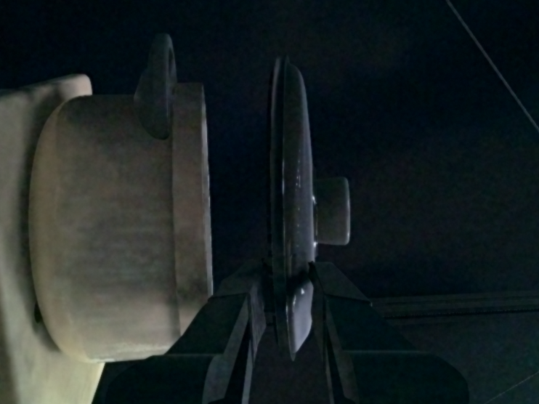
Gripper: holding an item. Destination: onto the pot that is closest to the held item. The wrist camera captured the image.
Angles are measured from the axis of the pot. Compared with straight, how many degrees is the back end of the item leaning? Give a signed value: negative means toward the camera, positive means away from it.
-9.6°
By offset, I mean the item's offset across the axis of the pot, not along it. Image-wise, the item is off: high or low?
High
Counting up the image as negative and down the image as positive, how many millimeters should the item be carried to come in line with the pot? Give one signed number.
+5.2 mm
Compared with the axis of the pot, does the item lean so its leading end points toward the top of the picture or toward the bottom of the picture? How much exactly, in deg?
0.9° up
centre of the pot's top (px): (208, 223)
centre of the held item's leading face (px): (278, 208)
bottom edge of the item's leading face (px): (281, 345)
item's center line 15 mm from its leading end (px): (315, 207)
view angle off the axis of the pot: 88.7°
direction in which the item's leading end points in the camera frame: [-1.00, 0.02, 0.07]
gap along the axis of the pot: 28.6 mm
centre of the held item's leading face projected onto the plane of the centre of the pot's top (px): (207, 211)
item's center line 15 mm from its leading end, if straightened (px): (314, 207)
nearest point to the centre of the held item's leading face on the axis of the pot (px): (276, 220)
